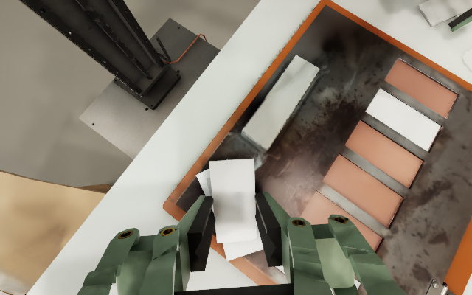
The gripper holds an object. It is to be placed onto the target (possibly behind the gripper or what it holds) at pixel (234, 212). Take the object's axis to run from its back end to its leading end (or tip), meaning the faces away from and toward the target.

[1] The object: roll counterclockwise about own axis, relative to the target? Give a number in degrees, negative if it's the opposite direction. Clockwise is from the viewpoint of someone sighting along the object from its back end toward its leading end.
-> -12
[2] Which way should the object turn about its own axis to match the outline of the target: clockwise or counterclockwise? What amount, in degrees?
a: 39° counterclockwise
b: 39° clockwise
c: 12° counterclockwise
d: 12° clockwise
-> c
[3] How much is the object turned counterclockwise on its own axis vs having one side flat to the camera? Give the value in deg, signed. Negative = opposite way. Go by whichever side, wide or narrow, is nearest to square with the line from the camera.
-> 2
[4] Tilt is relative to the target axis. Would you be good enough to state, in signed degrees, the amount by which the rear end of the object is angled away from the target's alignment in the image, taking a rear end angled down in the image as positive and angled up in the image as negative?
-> +22°
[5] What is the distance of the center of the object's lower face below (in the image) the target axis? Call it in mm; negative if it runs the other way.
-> -12
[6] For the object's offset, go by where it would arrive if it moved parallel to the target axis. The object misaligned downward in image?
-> No
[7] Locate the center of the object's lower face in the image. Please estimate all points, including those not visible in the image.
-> [234, 202]
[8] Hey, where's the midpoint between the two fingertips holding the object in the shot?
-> [234, 206]
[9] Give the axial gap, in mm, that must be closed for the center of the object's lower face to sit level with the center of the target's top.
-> Unclear when looking along the axis: roughly 12 to 29 mm. A look from the side would help.
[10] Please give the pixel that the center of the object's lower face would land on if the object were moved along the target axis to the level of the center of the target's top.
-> [234, 198]
